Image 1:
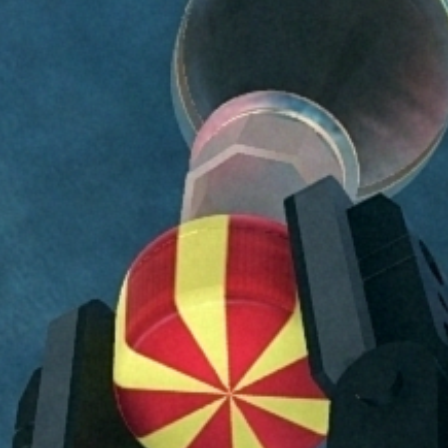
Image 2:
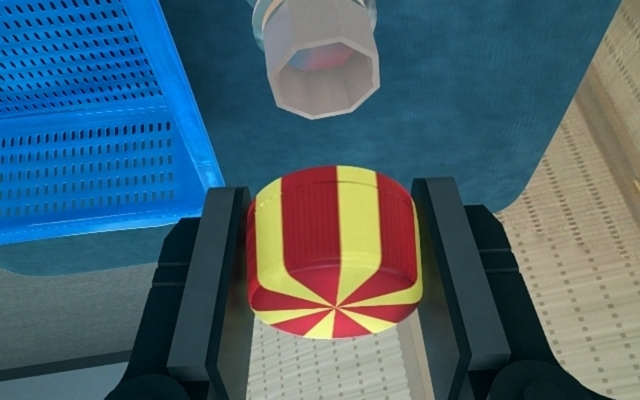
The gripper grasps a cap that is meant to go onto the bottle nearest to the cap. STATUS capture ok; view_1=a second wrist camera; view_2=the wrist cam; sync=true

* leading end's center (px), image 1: (234, 314)
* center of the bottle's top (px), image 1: (255, 218)
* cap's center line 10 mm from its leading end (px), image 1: (231, 356)
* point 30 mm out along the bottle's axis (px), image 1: (219, 305)
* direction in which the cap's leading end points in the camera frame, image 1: [0.02, -0.48, 0.88]
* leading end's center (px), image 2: (331, 220)
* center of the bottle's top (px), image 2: (325, 81)
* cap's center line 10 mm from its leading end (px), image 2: (333, 266)
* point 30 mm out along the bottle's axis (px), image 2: (346, 195)
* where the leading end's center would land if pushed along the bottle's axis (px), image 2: (309, 83)
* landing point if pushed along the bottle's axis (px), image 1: (274, 210)
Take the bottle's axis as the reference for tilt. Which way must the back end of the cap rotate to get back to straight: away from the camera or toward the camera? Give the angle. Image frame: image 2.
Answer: Away from the camera, 8°
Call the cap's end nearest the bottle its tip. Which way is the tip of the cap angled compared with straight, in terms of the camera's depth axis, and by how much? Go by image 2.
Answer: Away from the camera, 8°
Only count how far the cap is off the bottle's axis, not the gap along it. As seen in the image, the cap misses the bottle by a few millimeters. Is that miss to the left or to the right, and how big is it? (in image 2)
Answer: To the left, 3.6 mm
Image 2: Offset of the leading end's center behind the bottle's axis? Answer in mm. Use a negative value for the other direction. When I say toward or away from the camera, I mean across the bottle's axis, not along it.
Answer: -0.5
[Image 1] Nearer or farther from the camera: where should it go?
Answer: farther
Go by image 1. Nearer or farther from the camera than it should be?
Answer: nearer
